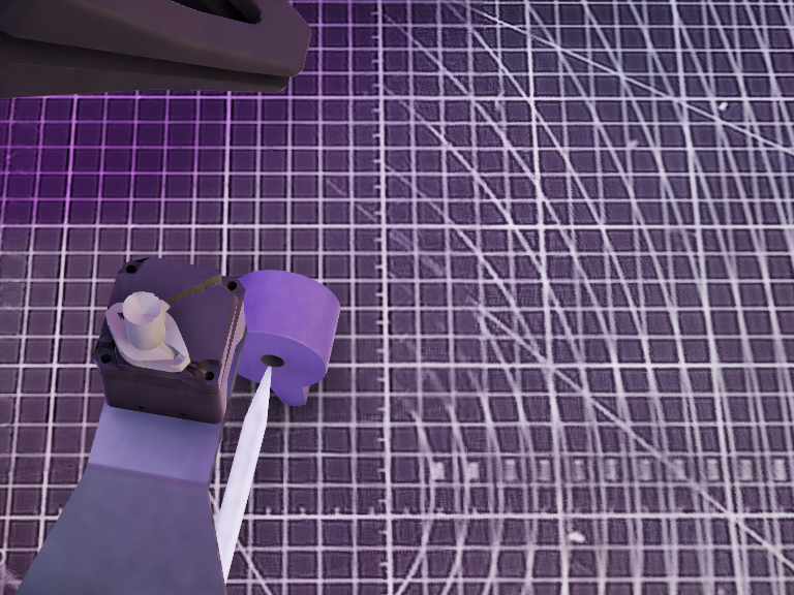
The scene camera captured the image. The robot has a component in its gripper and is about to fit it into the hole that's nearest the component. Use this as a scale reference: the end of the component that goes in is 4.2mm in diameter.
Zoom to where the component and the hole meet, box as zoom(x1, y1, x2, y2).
zoom(200, 340, 320, 460)
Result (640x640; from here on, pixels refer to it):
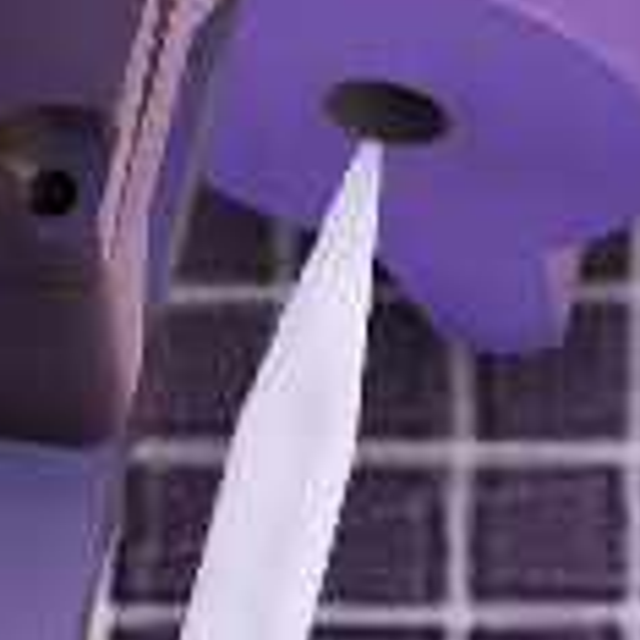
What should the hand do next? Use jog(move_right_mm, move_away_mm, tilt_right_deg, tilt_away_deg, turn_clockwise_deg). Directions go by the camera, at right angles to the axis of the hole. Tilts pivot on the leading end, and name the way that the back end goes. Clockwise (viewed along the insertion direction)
jog(0.4, 1.5, 1, 6, 0)
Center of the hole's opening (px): x=386, y=112
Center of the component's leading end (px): x=371, y=146
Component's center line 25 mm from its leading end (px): x=273, y=529
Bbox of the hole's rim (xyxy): [326, 80, 446, 144]
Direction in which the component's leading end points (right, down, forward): [0.17, -0.78, 0.60]
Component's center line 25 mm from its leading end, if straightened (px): x=276, y=557
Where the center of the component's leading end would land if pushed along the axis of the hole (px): x=382, y=98
